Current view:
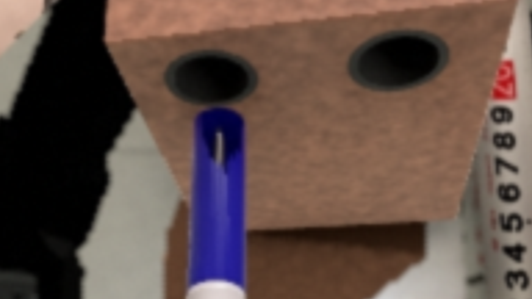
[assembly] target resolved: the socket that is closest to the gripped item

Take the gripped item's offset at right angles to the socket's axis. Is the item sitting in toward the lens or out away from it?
in
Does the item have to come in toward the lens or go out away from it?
out
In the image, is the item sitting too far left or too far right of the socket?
Right
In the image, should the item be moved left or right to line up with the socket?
Left
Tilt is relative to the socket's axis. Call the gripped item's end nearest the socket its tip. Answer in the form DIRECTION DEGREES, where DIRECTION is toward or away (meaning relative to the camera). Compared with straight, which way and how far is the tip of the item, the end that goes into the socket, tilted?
away 11
